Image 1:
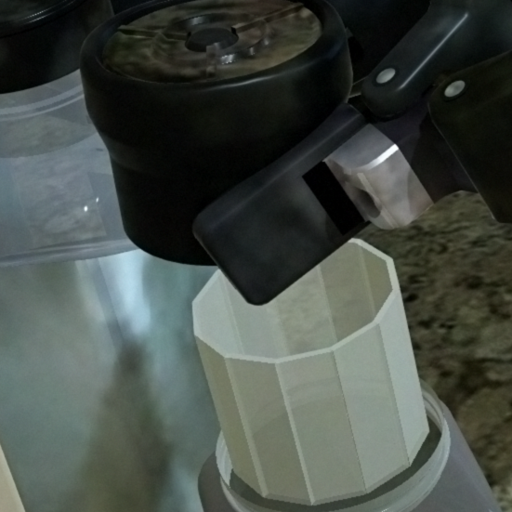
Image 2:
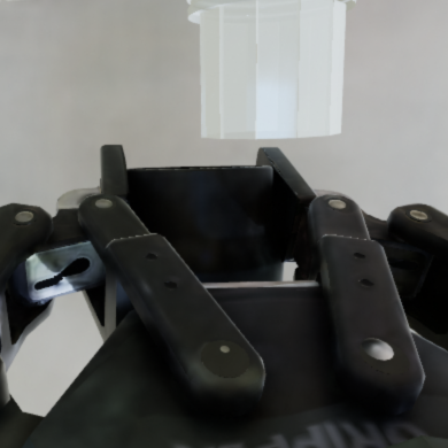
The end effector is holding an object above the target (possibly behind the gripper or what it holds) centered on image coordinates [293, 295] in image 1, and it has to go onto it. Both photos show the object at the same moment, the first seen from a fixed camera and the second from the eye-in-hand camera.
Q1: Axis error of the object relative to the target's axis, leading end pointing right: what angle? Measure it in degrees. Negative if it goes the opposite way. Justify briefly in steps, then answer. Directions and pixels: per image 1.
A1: Leading end at (238, 207)
30 mm back along its center line: (217, 73)
If it were straight, that would be at (204, 78)
The difference has a component of 14.2 px right
At about 5.19 px/mm, that's 14.2 / 5.19 = 2.7 mm
Its back end leans asin(2.7 / 30) = 5° that way, so its leading end points left
=> -5
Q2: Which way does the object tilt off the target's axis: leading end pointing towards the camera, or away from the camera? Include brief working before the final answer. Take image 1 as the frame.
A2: If it were straight, the object would be seen about 59° from end-on
It's seen about 61° from end-on
Its back end leans 61 - 59 = 2° away from the camera, so its leading end points towards the camera
=> towards
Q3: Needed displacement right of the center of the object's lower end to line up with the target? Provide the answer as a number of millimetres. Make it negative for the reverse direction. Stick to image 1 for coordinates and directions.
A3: 6.4
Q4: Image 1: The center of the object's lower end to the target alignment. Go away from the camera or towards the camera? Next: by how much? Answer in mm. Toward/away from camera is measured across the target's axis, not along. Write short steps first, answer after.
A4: Image 1: leading end at (238, 207), target at (293, 295)
Image 2: leading end at (194, 167), target at (268, 134)
Let g be the gap along the axis, d the offset away from image 1's camera, and s the offset to the right in image 1
s ≈ -6.4 mm
In image 1 it looks 19.9 mm out along the axis: 0.83 g + 0.56 d + 0.01 s = 19.9
In image 2 it looks -22.0 mm across the axis (right is positive): -0.84 d + 0.54 s = -22.0
Solving: g = 9.2 mm, d = 22.1 mm
=> towards, 22.1 mm
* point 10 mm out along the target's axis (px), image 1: (283, 253)
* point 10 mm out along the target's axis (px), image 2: (267, 167)
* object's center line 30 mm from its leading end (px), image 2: (195, 262)
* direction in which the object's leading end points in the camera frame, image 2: [-0.03, -0.99, -0.10]
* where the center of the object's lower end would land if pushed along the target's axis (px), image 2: (193, 137)
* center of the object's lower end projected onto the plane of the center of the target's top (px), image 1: (247, 245)
